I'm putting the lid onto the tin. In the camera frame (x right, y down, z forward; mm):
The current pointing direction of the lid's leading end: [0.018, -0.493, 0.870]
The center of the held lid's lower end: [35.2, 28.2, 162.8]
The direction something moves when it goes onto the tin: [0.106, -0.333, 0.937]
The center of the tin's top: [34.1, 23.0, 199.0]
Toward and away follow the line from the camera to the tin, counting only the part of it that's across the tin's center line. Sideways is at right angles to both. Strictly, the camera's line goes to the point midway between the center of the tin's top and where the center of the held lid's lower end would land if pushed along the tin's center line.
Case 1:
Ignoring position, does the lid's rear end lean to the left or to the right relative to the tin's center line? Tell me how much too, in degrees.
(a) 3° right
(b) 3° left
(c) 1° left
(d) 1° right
a
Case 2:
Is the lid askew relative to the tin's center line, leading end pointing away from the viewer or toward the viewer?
toward
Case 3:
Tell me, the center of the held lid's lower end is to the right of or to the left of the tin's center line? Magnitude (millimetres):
6.2 mm right
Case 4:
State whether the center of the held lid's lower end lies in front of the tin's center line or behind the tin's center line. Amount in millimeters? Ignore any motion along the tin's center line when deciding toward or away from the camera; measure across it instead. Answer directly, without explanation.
6.1 mm in front
